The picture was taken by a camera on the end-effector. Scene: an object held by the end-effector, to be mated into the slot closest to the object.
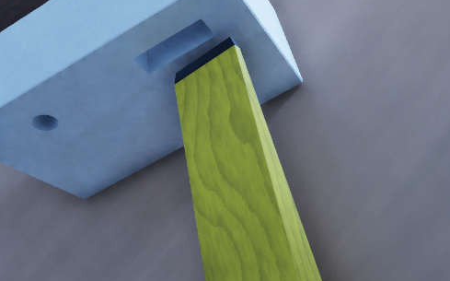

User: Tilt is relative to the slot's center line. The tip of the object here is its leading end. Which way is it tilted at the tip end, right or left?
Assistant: left

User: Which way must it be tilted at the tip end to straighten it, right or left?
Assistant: right

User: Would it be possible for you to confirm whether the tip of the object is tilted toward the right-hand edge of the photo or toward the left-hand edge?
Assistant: It is tilted toward the left-hand edge.

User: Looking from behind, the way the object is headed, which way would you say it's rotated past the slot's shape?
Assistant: Counterclockwise.

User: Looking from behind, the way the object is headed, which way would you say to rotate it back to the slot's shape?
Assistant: Clockwise.

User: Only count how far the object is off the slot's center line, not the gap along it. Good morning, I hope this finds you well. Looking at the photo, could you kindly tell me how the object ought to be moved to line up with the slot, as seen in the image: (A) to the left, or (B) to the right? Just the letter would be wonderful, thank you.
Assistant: A

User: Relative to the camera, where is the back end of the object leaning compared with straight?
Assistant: Away from the camera

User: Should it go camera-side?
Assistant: Yes.

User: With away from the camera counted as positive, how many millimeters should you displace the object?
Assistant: -0.7 mm

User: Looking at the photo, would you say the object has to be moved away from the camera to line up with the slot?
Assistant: No
